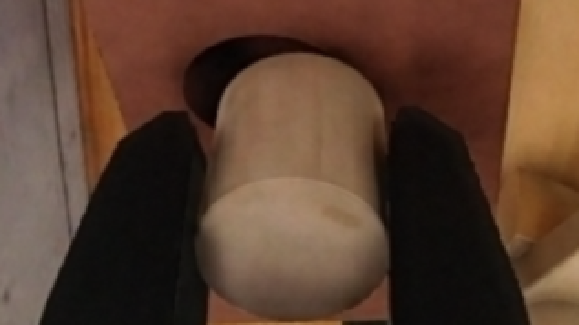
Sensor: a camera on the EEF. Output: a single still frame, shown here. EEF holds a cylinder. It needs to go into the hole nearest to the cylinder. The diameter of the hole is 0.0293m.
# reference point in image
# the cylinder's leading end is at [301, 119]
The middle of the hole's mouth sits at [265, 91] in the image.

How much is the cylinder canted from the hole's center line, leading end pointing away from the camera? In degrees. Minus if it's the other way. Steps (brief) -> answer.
Leading end at [301, 119]
30 mm back along its center line: [292, 254]
If it were straight, that would be at [296, 283]
The difference has a component of 24.4 px towards the camera
At about 3.51 px/mm, that's 24.4 / 3.51 = 7.0 mm
Its rear end leans asin(7.0 / 30) = 13° that way, so its leading end points away from the camera
Answer: 13
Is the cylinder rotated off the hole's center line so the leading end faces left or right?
Right
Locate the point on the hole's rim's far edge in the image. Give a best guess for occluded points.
[264, 141]
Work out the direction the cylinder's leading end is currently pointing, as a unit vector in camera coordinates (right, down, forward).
[0.01, -0.48, 0.88]
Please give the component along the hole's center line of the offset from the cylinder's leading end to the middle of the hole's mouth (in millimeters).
5.9
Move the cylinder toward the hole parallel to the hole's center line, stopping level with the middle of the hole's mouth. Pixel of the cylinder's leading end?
[301, 92]
